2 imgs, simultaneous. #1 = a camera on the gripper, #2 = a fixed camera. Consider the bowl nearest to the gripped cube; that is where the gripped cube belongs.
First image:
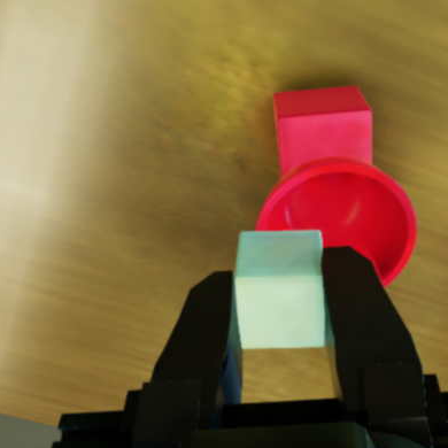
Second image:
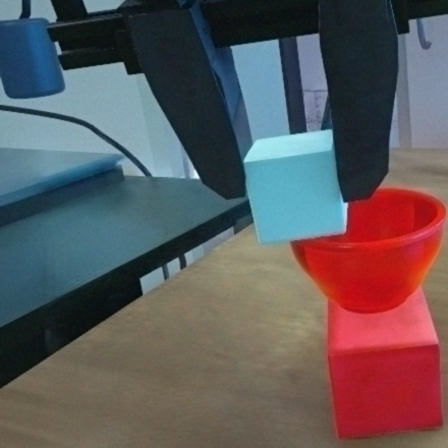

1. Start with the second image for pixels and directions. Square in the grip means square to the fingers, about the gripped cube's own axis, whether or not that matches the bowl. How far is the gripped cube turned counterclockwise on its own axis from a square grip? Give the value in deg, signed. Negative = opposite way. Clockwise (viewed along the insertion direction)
-3
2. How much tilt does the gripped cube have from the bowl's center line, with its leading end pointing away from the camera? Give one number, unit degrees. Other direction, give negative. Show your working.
If it were straight, the gripped cube would be seen about 69° from end-on
It's seen about 69° from end-on
Its back end leans 69 - 69 = 0°
Answer: 0
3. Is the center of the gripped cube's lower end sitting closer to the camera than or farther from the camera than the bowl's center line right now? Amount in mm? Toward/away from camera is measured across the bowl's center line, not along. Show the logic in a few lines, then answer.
The second image: leading end at (306, 223), bowl at (365, 213)
The first image: leading end at (281, 264), bowl at (336, 238)
Let g be the gap along the axis, d the offset away from the second image's camera, and s the offset to the right in the second image
s ≈ -16.8 mm
In the second image it looks -1.4 mm out along the axis: 0.94 g + 0.35 d + 0.02 s = -1.4
In the first image it looks 2.9 mm out along the axis: 0.52 g - 0.84 d + 0.15 s = 2.9
Solving: g = 1.0 mm, d = -5.8 mm
Answer: closer, 5.8 mm
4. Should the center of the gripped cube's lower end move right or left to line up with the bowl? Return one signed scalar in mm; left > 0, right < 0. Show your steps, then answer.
Leading end at (306, 223), bowl at (365, 213)
Gap along the axis ≈ 0.9 mm
Pushed straight in, it lands at (306, 226)
Its miss has a component of 59.2 px left
Scale that way ≈ 3.52 px/mm
Offset = 59.2 / 3.52 = 16.8 mm
Answer: -16.8
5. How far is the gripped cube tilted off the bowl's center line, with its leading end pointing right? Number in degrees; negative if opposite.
3
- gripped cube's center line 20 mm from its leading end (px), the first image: (281, 306)
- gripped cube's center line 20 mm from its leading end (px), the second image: (293, 155)
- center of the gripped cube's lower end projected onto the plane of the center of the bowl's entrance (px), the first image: (281, 262)
